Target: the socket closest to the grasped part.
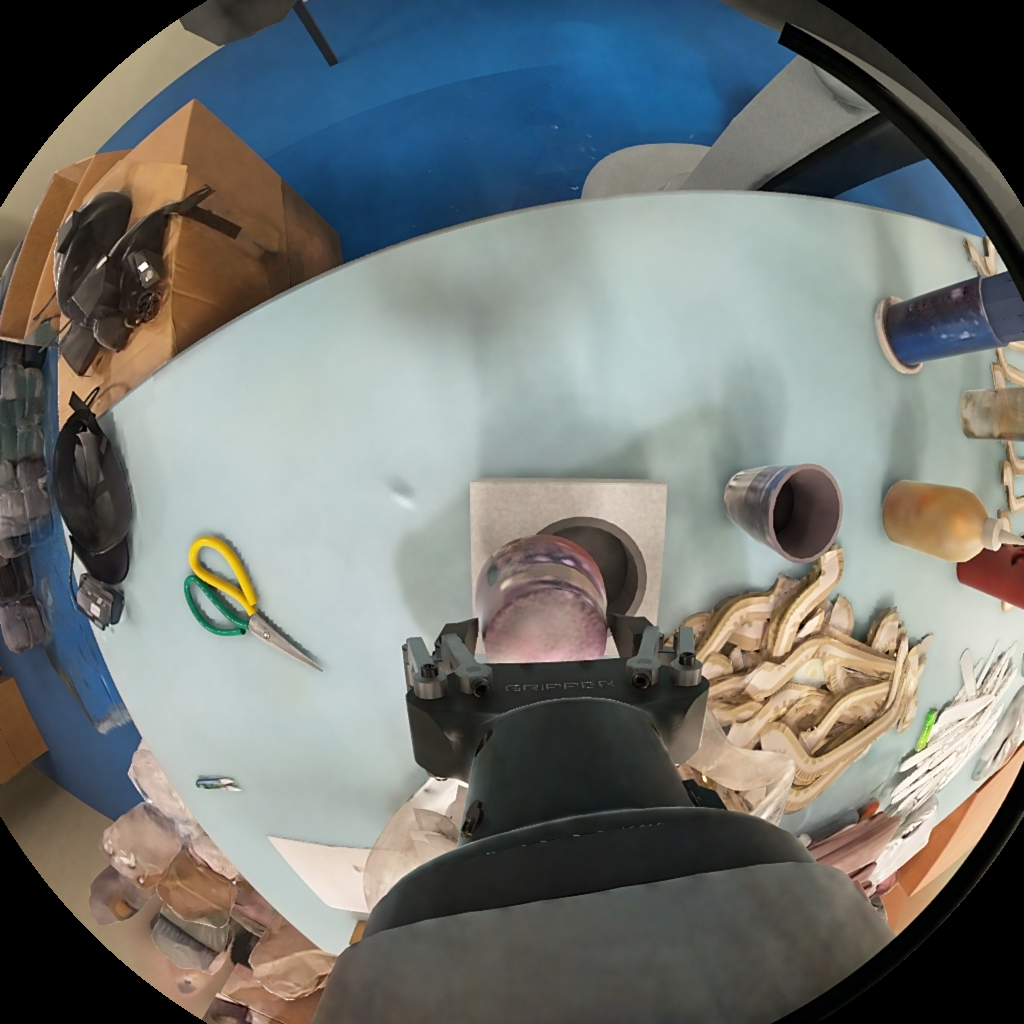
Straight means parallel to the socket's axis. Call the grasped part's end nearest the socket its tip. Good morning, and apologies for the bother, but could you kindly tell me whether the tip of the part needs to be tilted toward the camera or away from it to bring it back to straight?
Away

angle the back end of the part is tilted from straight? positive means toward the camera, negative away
-4°

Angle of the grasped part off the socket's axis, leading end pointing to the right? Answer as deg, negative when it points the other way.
-3

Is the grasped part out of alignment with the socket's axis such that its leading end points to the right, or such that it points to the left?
left

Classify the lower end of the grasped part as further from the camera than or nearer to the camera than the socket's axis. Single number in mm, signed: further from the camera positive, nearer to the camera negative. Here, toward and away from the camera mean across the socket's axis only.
-7.6
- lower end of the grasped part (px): (539, 597)
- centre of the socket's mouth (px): (580, 583)
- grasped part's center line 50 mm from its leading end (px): (545, 634)
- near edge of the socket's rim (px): (572, 526)
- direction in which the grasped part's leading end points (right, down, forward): [0.01, -0.20, 0.98]
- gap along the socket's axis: 35.0 mm
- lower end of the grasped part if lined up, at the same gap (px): (586, 600)
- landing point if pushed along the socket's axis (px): (539, 580)
